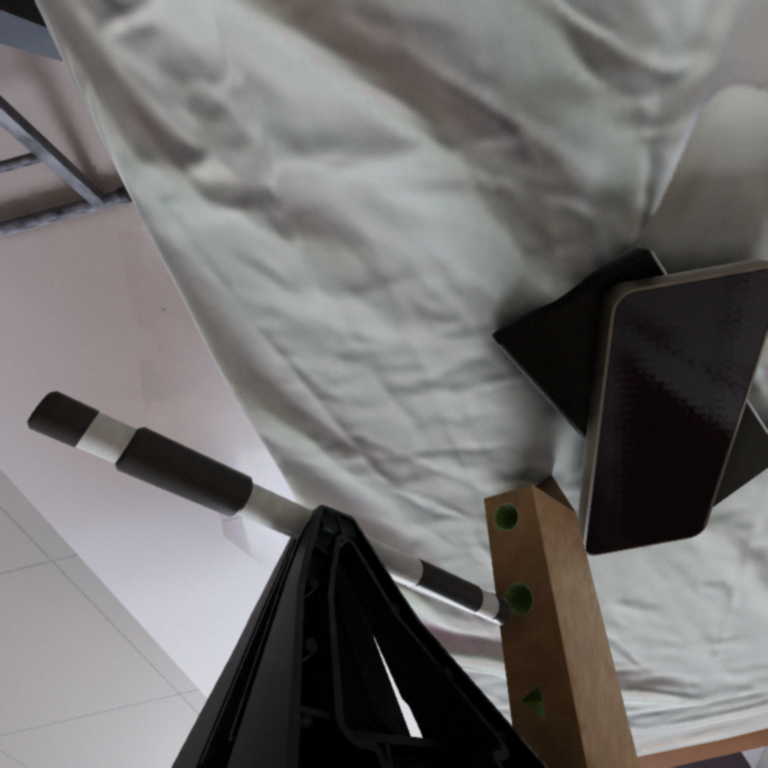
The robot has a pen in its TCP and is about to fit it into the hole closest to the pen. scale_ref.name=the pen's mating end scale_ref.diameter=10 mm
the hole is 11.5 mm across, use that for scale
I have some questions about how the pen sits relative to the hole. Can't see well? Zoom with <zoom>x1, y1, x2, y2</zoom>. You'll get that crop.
<zoom>440, 540, 570, 670</zoom>
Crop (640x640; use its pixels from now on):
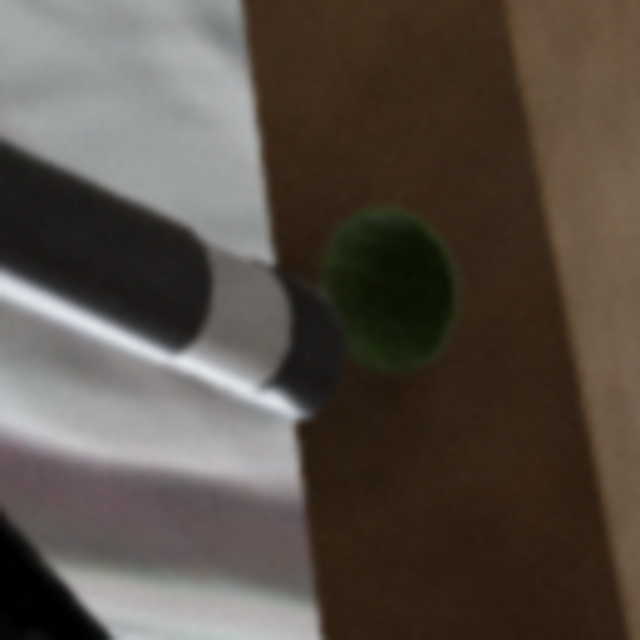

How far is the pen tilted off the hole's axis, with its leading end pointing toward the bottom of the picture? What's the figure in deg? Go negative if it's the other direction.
+6

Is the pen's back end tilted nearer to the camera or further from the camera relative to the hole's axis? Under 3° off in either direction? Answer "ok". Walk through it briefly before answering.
If it were straight, the pen would be seen about 30° from end-on
It's seen about 39° from end-on
Its back end leans 39 - 30 = 9° further from the camera, so its leading end points nearer to the camera
=> Further
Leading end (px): [303, 353]
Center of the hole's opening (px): [388, 289]
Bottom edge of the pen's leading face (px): [289, 423]
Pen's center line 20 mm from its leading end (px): [131, 277]
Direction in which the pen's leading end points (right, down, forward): [0.75, 0.51, 0.43]
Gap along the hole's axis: 11.4 mm
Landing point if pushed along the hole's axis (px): [376, 372]
